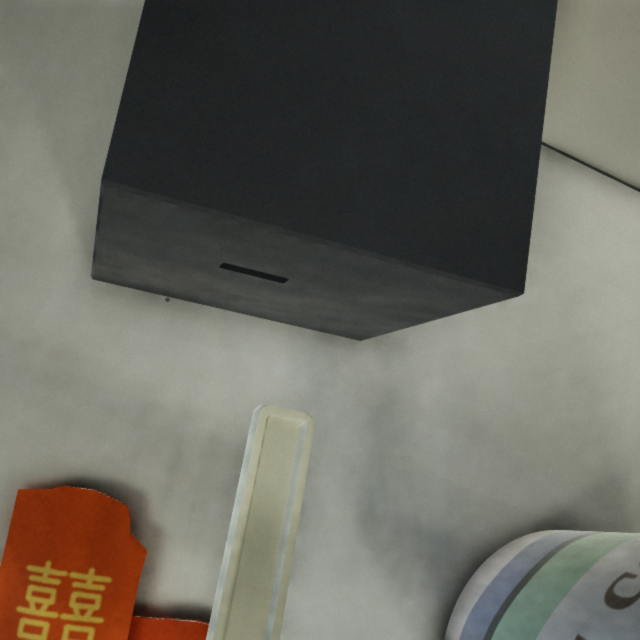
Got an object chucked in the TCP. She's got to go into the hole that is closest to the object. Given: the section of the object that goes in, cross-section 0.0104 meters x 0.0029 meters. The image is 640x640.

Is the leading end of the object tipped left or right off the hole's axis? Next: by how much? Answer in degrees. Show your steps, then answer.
Leading end at x=285, y=409
30 mm back along its center line: x=247, y=615
If it were straight, that would be at x=249, y=613
The difference has a component of 2.6 px left
At about 6.93 px/mm, that's 2.6 / 6.93 = 0.4 mm
Its rear end leans asin(0.4 / 30) = 1° that way, so its leading end points right
Final answer: 1 degree right
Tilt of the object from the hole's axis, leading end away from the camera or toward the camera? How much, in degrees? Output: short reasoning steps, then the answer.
Leading end at x=285, y=409
30 mm back along its center line: x=247, y=615
If it were straight, that would be at x=249, y=613
The difference has a component of 2.8 px toward the camera
At about 1.56 px/mm, that's 2.8 / 1.56 = 1.8 mm
Its rear end leans asin(1.8 / 30) = 3° that way, so its leading end points away from the camera
Final answer: 3 degrees away
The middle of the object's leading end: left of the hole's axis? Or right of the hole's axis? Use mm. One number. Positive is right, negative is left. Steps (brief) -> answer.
Leading end at x=285, y=409, hole at x=254, y=273
Gap along the axis ≈ 21.7 mm
Pushed straight in, it lands at x=309, y=274
Its miss has a component of 54.8 px right
Scale that way ≈ 6.14 px/mm
Offset = 54.8 / 6.14 = 8.9 mm
Final answer: 8.9
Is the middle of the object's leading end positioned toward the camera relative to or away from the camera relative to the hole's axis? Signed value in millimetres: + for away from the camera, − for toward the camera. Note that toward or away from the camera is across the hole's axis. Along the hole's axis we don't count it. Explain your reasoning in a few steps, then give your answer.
Leading end at x=285, y=409, hole at x=254, y=273
Gap along the axis ≈ 21.7 mm
Pushed straight in, it lands at x=309, y=274
Its miss has a component of 8.6 px toward the camera
Scale that way ≈ 1.52 px/mm
Offset = 8.6 / 1.52 = 5.7 mm
Final answer: -5.7
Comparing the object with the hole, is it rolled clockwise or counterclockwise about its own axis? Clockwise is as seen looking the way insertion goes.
Clockwise
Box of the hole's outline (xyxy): [218, 262, 290, 283]
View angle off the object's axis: 83 degrees
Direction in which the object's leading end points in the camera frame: [0.17, -0.95, 0.25]
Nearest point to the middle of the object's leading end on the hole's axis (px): x=229, y=401
